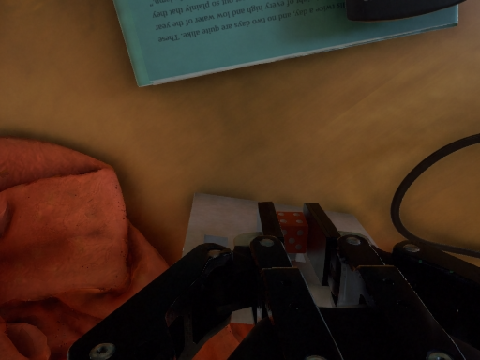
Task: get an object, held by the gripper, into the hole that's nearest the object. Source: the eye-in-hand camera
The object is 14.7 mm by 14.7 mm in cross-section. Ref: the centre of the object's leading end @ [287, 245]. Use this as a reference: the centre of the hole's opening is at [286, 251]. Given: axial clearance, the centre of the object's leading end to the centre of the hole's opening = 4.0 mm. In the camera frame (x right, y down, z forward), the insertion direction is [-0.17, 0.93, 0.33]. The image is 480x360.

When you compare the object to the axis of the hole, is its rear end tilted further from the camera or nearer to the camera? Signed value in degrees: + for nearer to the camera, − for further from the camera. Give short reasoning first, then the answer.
Leading end at [287, 245]
10 mm back along its center line: [289, 226]
If it were straight, that would be at [292, 227]
The difference has a component of 0.4 px nearer to the camera
At about 0.91 px/mm, that's 0.4 / 0.91 = 0.4 mm
Its rear end leans asin(0.4 / 10) = 2° that way, so its leading end points further from the camera
So: 2

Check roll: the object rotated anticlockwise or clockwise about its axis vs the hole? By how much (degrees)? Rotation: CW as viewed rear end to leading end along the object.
1 degree clockwise

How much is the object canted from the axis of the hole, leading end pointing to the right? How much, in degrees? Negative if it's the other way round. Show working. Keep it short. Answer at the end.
Leading end at [287, 245]
10 mm back along its center line: [289, 226]
If it were straight, that would be at [292, 227]
The difference has a component of 2.6 px to the left
At about 2.17 px/mm, that's 2.6 / 2.17 = 1.2 mm
Its rear end leans asin(1.2 / 10) = 7° that way, so its leading end points to the right
So: 7

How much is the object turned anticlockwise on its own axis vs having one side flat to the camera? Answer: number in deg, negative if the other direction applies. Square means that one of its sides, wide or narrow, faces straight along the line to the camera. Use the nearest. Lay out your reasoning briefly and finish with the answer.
Across its leading end, its midline runs from [272, 245] to [302, 245]
Square to the camera, that would run from [272, 243] to [303, 247]
So it's rolled about 11° anticlockwise
So: 11

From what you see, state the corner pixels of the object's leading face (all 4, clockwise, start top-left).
[270, 237], [300, 238], [305, 254], [274, 253]

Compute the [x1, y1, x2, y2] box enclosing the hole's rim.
[267, 240, 306, 262]

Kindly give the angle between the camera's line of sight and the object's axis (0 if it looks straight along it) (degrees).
60

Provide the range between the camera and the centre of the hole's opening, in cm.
17.9 cm

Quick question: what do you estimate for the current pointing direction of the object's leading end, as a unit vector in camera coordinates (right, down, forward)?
[-0.04, 0.94, 0.35]

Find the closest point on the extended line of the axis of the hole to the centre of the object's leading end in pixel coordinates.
[287, 243]

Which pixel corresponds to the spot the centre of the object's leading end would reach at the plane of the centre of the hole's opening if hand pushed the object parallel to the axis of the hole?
[285, 252]
